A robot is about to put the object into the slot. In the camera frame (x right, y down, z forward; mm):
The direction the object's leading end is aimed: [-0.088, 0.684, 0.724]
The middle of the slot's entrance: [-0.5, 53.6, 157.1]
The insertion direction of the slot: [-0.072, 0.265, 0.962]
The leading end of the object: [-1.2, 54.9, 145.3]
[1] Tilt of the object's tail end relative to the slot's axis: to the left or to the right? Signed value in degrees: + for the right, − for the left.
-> 1
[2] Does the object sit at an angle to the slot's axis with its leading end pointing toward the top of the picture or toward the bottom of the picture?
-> down
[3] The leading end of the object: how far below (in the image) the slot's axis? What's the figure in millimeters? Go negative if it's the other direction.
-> 4.4
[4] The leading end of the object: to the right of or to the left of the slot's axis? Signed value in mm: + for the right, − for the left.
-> -1.5
